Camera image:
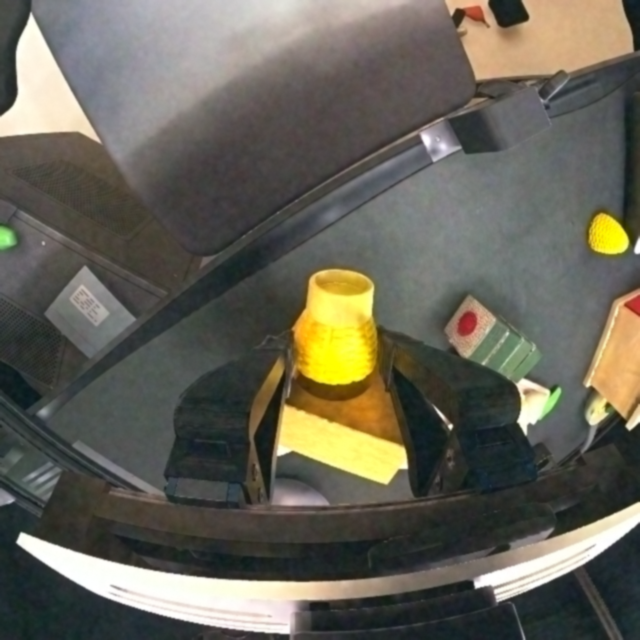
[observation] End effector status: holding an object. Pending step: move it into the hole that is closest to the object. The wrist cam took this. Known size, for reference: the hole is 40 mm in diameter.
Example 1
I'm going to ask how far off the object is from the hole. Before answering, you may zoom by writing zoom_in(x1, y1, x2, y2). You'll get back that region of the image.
zoom_in(230, 240, 420, 430)
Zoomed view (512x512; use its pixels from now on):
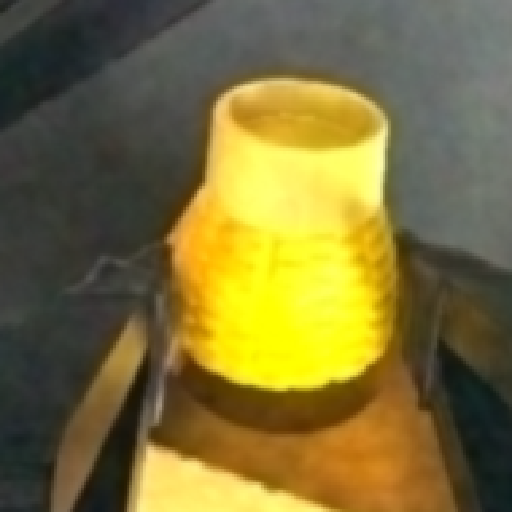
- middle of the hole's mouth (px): (279, 339)
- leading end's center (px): (279, 320)
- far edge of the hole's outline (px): (291, 259)
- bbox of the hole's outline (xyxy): [165, 258, 392, 433]
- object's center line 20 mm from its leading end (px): (289, 220)
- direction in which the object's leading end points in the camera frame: [-0.06, 0.85, 0.52]
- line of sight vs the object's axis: 52°
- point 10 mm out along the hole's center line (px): (285, 301)
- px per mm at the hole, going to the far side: 4.4
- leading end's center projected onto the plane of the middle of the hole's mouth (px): (276, 339)
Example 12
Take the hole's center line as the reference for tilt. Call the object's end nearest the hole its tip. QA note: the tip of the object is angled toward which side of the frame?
Right
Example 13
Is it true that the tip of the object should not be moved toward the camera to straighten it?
Yes
